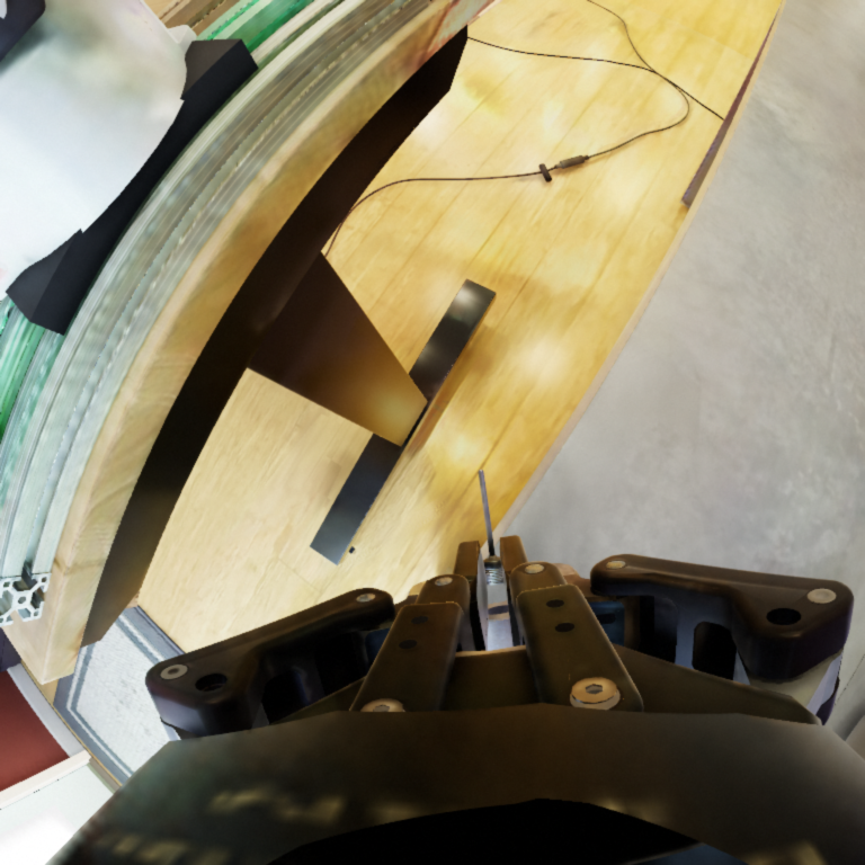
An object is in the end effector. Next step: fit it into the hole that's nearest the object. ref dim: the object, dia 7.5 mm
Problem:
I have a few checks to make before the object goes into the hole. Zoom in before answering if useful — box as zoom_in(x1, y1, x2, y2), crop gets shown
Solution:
zoom_in(410, 500, 570, 660)
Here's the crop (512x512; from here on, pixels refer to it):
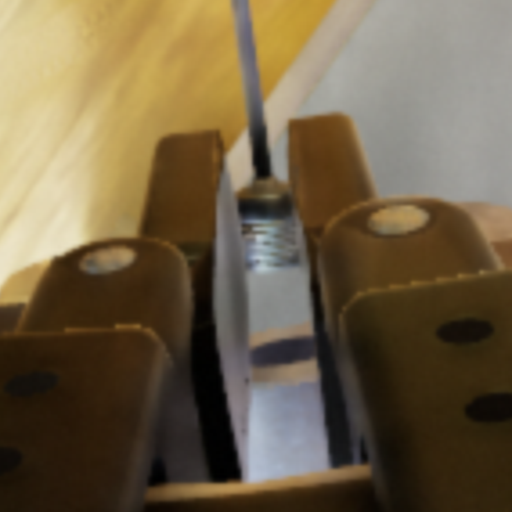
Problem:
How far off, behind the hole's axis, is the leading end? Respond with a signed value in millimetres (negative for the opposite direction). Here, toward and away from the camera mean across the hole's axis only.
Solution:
-5.4
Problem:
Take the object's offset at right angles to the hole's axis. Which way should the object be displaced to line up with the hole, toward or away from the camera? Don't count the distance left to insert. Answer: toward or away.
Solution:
away
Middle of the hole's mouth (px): (288, 350)
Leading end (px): (274, 263)
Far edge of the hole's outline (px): (286, 338)
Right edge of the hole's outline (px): (338, 342)
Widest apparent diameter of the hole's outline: 102 px
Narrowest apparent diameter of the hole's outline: 26 px
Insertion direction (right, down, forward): [0.16, 0.98, -0.15]
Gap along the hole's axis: 11.1 mm
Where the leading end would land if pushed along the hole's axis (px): (290, 363)
